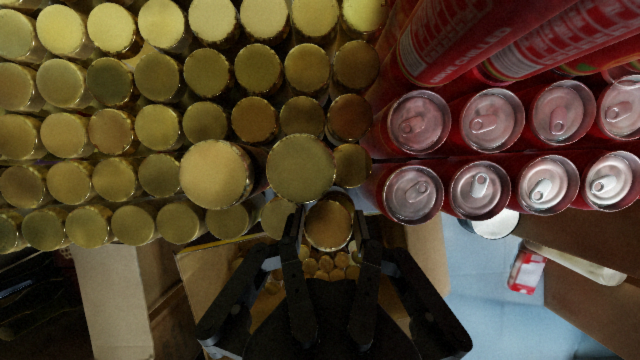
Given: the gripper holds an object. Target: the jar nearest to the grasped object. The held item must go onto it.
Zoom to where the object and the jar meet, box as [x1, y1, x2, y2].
[280, 170, 390, 280]
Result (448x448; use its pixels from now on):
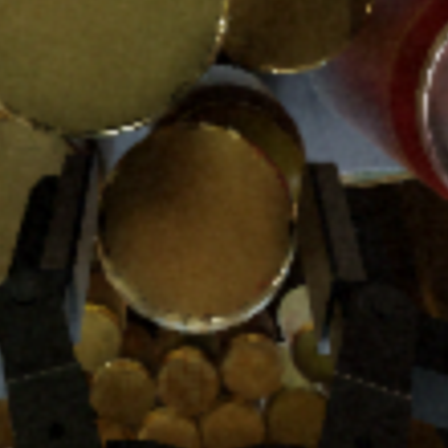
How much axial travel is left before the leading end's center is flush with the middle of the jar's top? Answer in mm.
Hard to tell from this far: probably 0 to 22 mm. A closer look would settle it.
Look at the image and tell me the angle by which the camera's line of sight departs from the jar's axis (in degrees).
17 deg
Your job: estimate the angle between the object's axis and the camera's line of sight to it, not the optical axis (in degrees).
11 deg
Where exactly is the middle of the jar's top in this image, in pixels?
(231, 186)
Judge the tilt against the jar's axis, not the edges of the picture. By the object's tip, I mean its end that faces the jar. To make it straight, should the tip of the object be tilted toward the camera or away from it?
The tip should be tilted 30° toward the camera.
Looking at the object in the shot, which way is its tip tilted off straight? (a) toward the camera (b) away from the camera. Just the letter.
b
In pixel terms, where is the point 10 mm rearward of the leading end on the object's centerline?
(196, 218)
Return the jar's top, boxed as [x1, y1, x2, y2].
[153, 109, 309, 262]
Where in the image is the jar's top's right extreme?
(308, 170)
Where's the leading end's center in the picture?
(195, 226)
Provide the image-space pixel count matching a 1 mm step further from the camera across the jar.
3.5
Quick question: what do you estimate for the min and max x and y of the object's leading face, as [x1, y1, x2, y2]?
[95, 131, 294, 332]
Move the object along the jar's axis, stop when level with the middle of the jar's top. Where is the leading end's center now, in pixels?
(192, 206)
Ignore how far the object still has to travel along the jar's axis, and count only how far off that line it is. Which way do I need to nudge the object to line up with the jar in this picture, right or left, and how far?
Right, 12 mm
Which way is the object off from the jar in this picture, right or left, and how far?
Left, 12 mm
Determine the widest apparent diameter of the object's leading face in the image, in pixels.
202 px
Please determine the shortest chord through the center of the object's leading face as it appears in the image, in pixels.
197 px
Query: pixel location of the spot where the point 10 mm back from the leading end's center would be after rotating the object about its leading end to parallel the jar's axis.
(196, 240)
